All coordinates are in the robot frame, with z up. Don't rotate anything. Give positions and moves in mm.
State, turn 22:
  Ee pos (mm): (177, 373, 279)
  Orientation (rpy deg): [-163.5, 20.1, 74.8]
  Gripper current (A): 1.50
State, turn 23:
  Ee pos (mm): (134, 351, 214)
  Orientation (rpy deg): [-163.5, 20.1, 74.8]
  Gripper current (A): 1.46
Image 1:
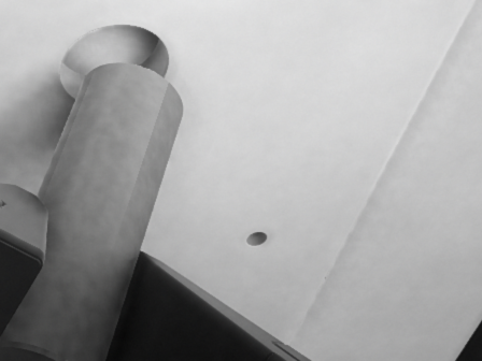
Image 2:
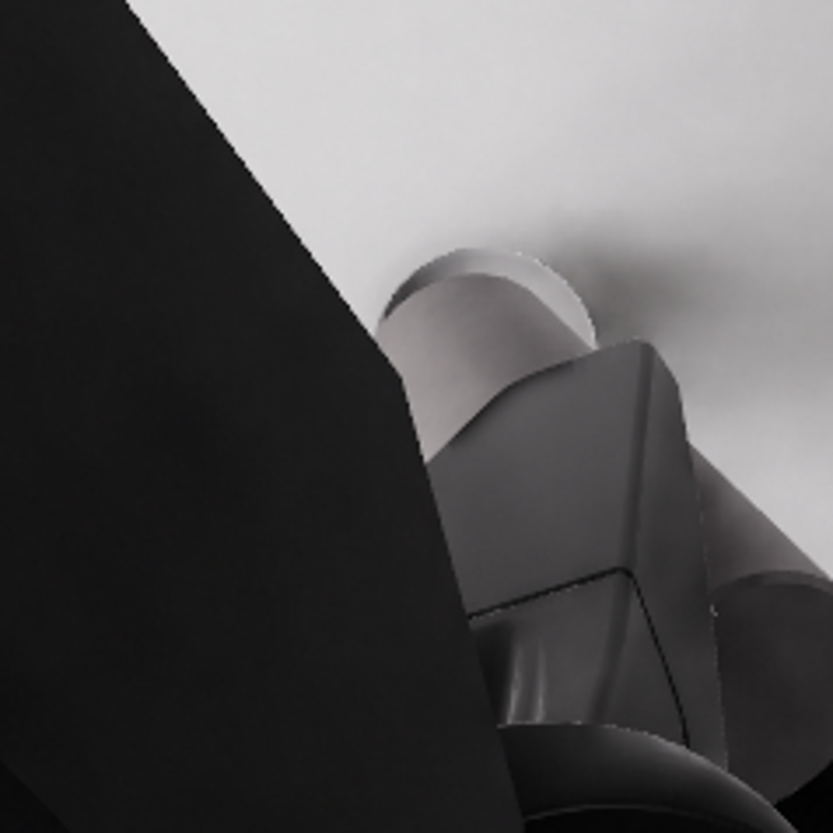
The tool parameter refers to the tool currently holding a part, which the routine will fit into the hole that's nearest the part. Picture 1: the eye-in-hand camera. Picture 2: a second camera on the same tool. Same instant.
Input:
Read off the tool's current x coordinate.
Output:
134 mm
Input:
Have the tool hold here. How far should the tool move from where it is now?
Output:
(0, 0, 0)
